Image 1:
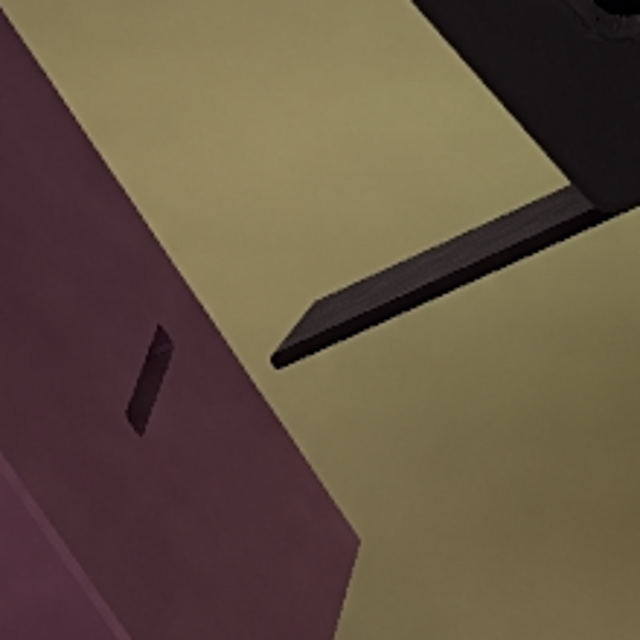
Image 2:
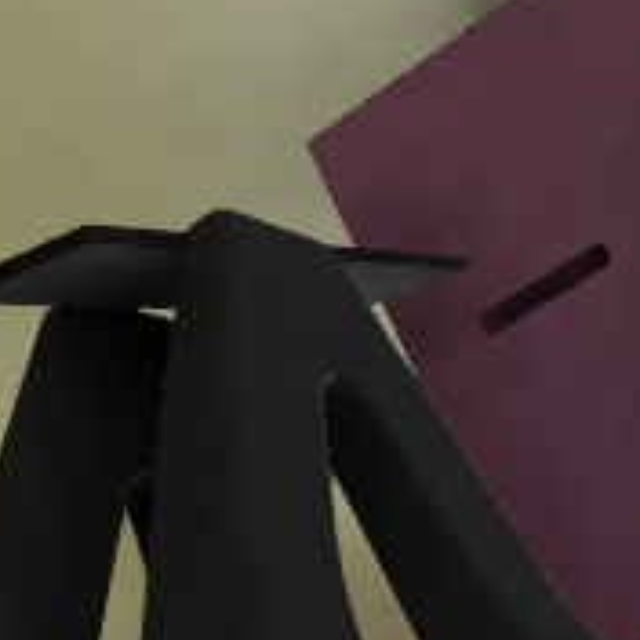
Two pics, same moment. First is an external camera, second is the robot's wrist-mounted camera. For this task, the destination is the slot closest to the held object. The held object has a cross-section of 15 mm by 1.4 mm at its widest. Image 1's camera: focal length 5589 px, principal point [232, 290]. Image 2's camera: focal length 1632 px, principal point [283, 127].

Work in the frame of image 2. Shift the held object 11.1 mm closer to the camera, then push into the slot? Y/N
No. Roll the held object 11° counterclockwise, as seen from its tail end. Then make that move, and push it straight in.

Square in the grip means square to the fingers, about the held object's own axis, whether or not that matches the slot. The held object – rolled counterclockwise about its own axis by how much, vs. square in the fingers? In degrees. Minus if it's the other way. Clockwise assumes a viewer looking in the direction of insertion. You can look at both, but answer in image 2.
-6
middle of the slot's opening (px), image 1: [150, 379]
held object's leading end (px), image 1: [293, 336]
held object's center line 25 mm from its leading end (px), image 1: [557, 216]
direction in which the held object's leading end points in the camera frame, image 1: [-0.85, 0.39, 0.36]
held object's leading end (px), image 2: [407, 286]
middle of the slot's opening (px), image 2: [543, 290]
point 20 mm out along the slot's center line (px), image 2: [453, 289]
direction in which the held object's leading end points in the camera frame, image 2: [0.55, 0.11, 0.83]
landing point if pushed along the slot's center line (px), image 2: [447, 286]
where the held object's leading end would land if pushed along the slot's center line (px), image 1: [206, 379]
